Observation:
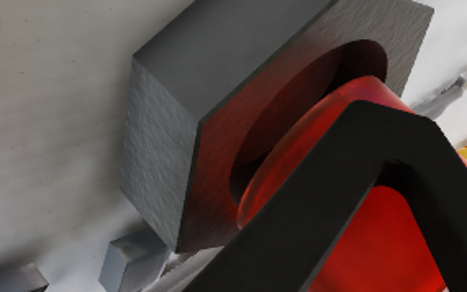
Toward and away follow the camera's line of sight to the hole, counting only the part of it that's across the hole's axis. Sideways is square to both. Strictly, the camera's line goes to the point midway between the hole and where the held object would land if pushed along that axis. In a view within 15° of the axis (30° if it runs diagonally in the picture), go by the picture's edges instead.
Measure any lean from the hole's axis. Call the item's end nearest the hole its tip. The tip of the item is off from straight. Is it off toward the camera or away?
toward

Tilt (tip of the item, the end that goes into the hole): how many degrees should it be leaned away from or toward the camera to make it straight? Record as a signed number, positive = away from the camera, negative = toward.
5.1°

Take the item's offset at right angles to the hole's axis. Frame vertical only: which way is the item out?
Toward the bottom

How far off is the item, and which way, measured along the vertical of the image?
4 mm toward the bottom

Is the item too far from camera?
Yes
